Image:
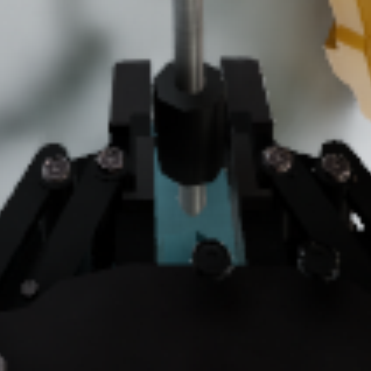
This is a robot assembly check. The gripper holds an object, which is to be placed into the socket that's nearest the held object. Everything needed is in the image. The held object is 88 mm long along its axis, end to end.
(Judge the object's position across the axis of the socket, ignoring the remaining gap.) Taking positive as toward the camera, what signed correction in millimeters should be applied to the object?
+6.4 mm
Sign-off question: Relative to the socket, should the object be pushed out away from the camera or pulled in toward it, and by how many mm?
In toward the camera, 6.4 mm
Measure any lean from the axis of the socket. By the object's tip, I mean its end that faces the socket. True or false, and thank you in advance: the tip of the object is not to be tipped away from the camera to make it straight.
False
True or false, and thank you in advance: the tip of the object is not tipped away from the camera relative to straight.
True
